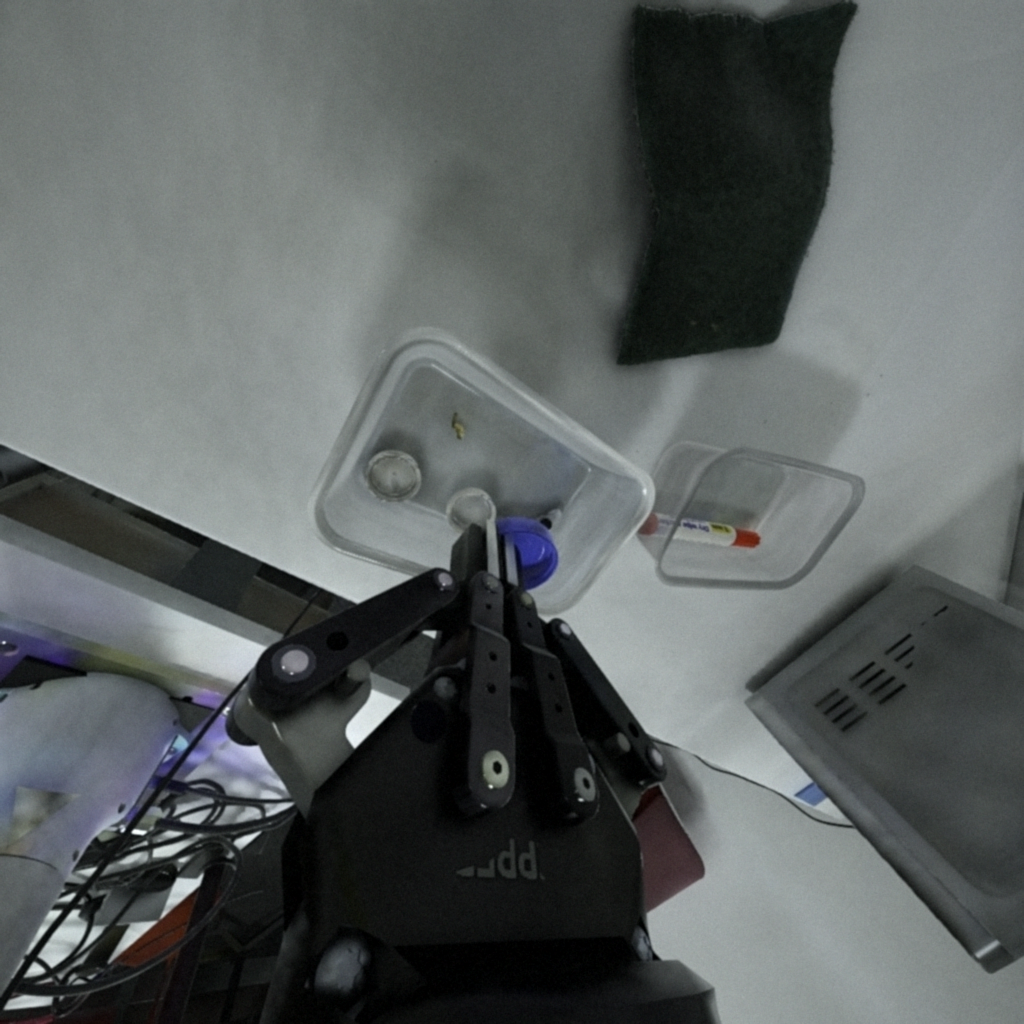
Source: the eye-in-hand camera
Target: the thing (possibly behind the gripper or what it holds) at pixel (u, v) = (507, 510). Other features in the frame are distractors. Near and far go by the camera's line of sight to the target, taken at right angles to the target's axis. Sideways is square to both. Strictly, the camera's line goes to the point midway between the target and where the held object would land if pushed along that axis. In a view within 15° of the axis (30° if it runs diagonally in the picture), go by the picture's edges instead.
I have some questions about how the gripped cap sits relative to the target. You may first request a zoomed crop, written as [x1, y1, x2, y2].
[170, 210, 780, 820]
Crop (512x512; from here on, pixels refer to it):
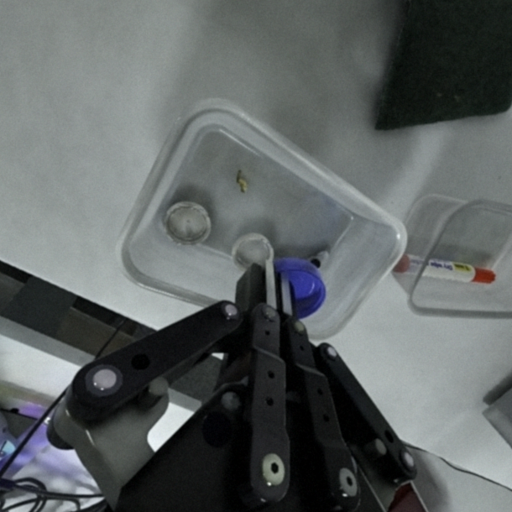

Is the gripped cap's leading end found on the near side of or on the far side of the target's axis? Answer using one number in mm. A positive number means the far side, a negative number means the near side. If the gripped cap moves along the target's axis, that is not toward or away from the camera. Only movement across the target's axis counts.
+9.9

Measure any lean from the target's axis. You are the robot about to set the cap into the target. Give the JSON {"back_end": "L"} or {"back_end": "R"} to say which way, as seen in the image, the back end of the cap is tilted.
{"back_end": "L"}

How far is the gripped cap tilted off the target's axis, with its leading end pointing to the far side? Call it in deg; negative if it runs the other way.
-1

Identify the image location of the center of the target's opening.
(283, 252)

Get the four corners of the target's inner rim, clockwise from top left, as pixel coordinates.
(201, 85), (414, 237), (327, 344), (108, 272)

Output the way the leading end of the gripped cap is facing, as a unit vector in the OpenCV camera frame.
[-0.07, -0.58, 0.81]

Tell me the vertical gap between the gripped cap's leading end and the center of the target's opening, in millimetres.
18.3 mm

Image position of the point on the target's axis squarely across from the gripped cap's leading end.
(291, 267)

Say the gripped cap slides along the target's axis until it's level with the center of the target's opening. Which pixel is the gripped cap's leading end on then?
(281, 268)
